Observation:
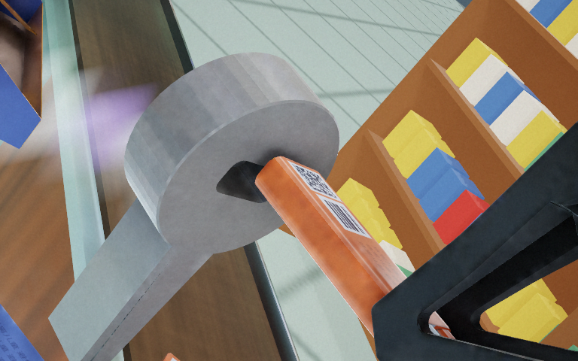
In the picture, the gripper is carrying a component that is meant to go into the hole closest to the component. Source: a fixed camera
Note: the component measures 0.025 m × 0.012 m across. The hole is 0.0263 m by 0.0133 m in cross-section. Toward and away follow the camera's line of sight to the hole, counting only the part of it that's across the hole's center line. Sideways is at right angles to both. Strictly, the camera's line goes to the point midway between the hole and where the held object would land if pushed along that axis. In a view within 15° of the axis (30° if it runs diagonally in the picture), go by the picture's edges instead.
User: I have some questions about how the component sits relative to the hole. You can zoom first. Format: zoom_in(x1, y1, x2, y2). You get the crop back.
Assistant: zoom_in(160, 20, 440, 300)
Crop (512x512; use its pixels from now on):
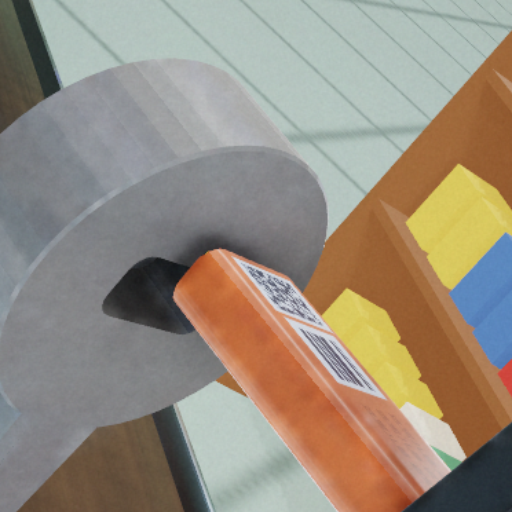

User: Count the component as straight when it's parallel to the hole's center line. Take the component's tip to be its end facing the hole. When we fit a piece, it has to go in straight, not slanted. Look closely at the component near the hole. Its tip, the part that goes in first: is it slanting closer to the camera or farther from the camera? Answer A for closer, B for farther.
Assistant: B

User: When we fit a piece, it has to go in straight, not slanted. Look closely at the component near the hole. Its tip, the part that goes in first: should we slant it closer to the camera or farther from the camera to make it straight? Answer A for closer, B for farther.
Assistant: A

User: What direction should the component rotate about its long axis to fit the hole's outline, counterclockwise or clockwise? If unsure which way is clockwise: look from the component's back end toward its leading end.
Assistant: counterclockwise

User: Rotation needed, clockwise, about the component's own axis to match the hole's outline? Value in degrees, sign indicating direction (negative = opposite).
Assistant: -3

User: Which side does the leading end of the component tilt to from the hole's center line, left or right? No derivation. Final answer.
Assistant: left

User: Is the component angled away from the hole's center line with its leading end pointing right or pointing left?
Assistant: left

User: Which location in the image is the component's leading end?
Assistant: (231, 287)

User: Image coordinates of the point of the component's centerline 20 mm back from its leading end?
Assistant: (296, 368)

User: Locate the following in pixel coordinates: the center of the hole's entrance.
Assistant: (168, 297)

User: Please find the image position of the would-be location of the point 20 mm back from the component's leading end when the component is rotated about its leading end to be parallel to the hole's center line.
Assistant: (295, 372)

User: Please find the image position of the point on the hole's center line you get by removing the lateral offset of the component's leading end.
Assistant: (184, 319)

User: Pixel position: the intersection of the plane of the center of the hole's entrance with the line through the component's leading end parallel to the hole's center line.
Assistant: (215, 265)

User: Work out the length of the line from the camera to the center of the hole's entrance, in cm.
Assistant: 28.9 cm

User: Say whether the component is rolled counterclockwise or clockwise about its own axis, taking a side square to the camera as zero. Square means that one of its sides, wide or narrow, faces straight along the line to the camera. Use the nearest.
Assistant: counterclockwise

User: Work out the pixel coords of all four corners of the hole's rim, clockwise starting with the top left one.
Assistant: (143, 252), (240, 283), (191, 337), (92, 311)
